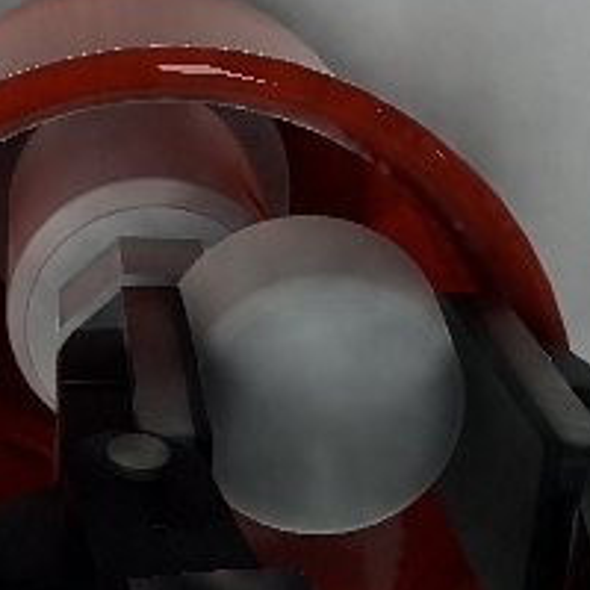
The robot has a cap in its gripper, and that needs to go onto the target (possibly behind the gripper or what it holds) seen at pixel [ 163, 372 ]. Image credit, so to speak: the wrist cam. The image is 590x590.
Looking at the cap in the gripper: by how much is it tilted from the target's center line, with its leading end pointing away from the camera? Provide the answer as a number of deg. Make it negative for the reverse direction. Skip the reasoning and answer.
-1

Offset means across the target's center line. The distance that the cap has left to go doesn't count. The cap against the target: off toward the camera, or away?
toward the camera

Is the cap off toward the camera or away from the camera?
toward the camera

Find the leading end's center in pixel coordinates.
(300, 349)

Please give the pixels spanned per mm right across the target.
8.5

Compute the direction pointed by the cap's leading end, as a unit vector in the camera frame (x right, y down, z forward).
[0.02, -0.28, 0.96]

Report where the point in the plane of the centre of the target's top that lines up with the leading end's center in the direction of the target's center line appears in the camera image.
(290, 325)

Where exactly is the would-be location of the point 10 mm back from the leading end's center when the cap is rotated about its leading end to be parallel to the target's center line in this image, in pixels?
(315, 389)

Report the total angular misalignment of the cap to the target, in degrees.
1
